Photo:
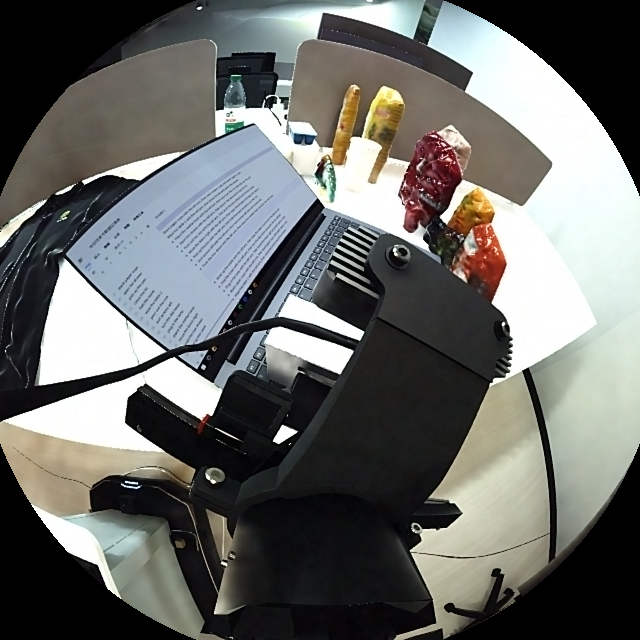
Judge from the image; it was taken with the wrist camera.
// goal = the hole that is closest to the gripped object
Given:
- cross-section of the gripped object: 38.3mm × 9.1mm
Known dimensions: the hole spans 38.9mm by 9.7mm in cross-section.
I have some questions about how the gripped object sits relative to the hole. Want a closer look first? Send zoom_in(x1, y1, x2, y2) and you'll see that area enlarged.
zoom_in(260, 340, 360, 440)
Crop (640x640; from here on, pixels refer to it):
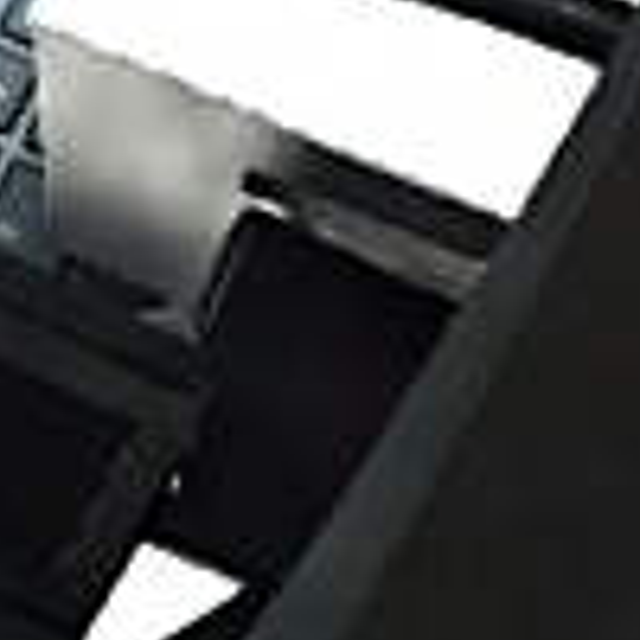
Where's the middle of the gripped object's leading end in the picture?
(383, 279)
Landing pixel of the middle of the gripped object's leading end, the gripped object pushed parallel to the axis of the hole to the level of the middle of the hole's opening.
(393, 253)
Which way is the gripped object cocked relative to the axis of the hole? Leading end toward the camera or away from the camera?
Away
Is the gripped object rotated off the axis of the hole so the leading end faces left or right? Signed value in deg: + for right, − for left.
-1
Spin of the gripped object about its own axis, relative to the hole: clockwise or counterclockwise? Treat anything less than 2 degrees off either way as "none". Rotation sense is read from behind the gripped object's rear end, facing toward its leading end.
Clockwise
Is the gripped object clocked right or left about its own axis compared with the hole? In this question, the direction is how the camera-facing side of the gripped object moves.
Right
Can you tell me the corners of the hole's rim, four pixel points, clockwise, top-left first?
(246, 166), (563, 294), (539, 312), (238, 190)
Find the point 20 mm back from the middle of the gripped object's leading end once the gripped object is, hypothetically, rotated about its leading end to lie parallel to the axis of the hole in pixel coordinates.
(323, 434)
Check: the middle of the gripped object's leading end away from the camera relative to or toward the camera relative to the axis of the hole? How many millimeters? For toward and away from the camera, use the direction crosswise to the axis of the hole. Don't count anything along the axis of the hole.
Hard to tell from this view: somewhere between 1.0 mm toward and 10.0 mm away. A closer look or another angle would help.
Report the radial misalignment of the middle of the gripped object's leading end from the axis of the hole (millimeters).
4.5 mm
